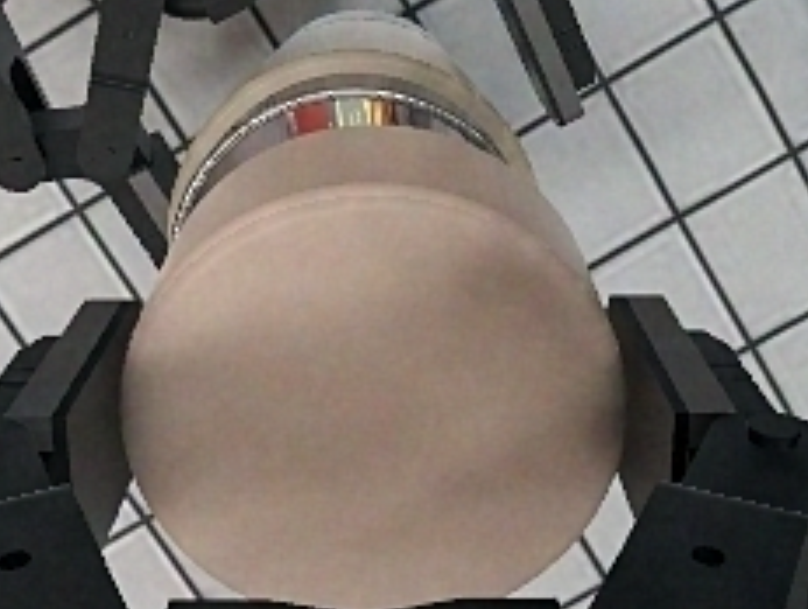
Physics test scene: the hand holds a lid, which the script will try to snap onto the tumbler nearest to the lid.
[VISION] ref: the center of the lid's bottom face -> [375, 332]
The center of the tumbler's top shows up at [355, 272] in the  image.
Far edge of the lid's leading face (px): [372, 516]
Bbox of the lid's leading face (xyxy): [155, 123, 593, 516]
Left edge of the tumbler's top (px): [165, 270]
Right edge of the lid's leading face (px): [594, 336]
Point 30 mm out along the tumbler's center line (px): [351, 338]
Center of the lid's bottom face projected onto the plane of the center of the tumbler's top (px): [375, 315]
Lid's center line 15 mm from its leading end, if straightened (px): [375, 369]
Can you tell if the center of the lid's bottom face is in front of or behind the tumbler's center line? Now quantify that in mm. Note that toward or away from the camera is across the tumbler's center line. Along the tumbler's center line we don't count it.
7 mm behind
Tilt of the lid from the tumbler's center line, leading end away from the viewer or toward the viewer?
Toward
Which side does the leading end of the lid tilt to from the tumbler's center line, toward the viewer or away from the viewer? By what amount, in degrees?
9.0 degrees toward
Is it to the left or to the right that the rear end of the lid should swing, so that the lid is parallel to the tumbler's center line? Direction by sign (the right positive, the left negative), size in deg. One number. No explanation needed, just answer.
+0.6
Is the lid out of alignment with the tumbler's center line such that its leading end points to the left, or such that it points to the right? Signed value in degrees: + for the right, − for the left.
+0.6
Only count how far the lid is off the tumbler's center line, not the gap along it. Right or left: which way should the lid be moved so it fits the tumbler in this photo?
left
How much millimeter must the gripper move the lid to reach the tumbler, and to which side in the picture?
3 mm to the left
